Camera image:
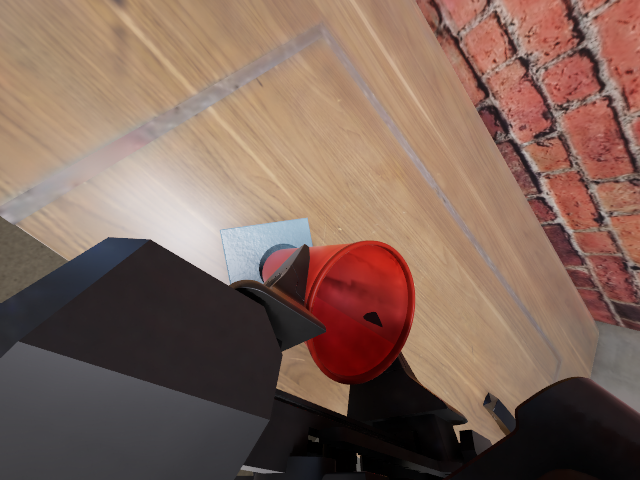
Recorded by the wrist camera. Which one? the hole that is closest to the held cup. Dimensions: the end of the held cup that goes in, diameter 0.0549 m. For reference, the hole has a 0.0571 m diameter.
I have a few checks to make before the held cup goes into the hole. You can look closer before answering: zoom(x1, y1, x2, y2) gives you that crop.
zoom(250, 180, 450, 380)
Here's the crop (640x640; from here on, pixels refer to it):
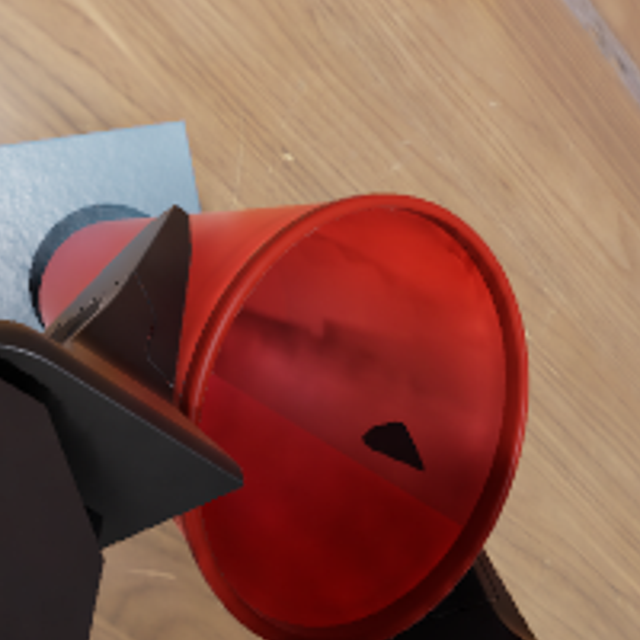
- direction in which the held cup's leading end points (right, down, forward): [-0.49, -0.01, 0.87]

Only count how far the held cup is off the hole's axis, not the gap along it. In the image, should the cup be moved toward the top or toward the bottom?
Top

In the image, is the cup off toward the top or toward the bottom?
Bottom
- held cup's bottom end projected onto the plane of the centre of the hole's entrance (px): [105, 289]

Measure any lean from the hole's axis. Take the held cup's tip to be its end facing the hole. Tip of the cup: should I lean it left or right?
Right.

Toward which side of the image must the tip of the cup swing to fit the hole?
Right
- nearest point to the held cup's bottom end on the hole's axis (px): [115, 282]
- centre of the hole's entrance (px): [108, 280]
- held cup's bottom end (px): [111, 292]

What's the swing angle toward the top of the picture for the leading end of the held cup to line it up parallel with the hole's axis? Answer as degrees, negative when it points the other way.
-4
